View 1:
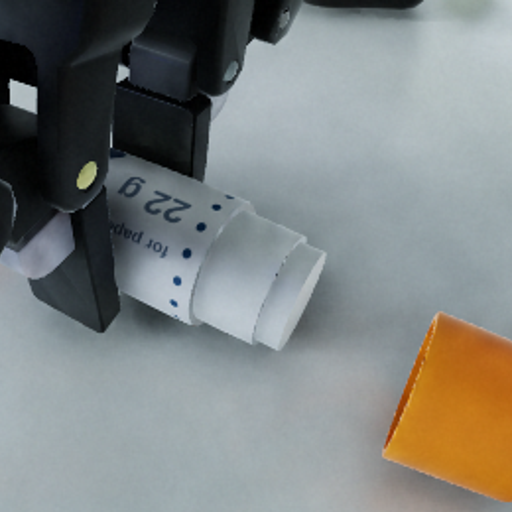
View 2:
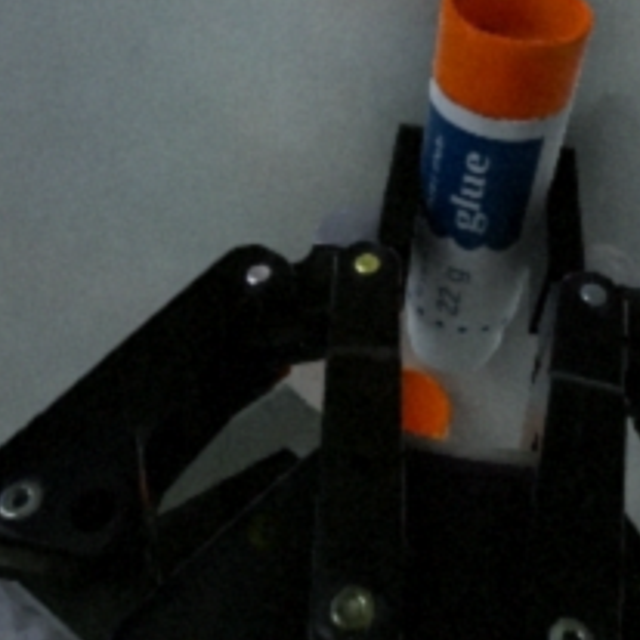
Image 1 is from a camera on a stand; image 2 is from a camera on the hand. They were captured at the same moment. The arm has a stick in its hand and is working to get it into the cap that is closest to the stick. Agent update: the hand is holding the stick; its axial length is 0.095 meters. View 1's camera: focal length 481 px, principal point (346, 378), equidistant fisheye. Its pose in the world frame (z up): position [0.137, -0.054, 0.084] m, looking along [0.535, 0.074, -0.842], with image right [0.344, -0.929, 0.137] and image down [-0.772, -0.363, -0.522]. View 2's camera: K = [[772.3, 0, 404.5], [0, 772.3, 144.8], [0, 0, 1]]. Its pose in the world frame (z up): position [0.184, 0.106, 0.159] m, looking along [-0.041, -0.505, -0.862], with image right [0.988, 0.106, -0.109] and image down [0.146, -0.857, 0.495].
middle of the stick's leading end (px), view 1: (302, 301)
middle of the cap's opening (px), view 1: (410, 383)
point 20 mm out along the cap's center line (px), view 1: (304, 342)
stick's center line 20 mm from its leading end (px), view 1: (213, 260)
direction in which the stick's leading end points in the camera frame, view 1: [0.90, 0.43, 0.05]
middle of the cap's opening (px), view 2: (400, 405)
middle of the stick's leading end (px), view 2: (452, 338)
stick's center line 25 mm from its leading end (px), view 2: (465, 271)
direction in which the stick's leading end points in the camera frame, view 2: [-0.09, 0.78, 0.62]
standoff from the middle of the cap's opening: 24.9 mm
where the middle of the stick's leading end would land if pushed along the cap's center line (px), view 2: (439, 405)
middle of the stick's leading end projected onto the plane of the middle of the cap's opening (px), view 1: (421, 347)
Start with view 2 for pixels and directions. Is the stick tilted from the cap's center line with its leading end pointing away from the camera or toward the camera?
away
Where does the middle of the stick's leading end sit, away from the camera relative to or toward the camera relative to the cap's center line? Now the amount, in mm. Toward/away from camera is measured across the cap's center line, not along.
away, 2.6 mm
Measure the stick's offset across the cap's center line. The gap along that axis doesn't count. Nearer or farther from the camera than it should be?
farther
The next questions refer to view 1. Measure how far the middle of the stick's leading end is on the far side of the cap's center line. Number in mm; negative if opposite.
8.0
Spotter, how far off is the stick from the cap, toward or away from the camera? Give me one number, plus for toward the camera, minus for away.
-8.0 mm
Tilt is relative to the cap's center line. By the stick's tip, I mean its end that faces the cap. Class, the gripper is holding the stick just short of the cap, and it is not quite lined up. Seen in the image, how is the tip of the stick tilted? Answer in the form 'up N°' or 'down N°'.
down 5°
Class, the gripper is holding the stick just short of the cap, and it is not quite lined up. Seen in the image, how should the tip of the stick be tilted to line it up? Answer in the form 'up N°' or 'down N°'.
up 5°
